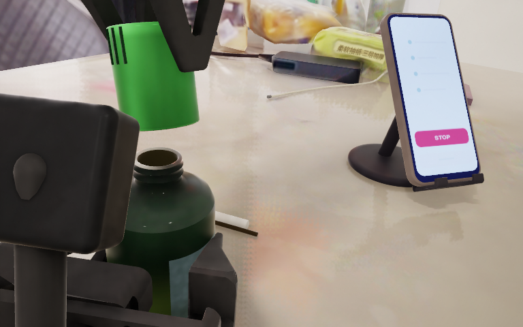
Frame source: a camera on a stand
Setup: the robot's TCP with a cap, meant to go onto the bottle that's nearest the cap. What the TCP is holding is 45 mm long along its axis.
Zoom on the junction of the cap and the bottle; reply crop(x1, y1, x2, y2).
crop(40, 0, 270, 230)
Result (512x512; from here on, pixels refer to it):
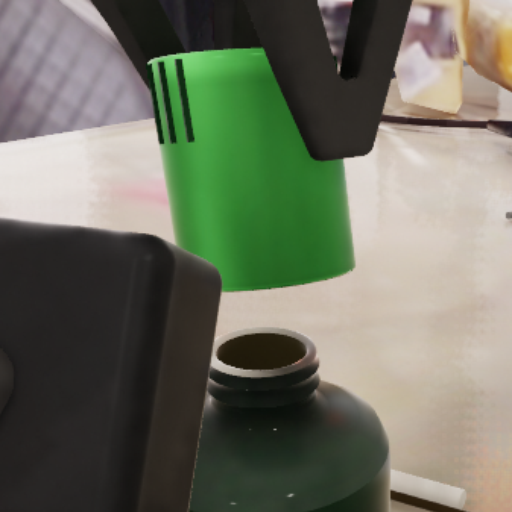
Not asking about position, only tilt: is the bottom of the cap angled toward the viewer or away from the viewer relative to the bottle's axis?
toward
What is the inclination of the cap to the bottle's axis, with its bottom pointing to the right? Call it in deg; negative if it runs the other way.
5
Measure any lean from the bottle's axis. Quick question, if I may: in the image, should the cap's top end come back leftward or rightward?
It should come back 5° rightward.
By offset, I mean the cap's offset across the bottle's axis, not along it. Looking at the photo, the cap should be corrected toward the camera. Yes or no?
No
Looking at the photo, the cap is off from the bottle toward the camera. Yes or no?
Yes
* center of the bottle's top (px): (261, 348)
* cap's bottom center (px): (270, 276)
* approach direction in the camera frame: [-0.07, 0.89, 0.46]
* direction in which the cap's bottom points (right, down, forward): [0.07, 0.96, 0.26]
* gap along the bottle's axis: 21.1 mm
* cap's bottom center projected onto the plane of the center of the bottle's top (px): (274, 362)
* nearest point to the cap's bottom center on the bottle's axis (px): (257, 263)
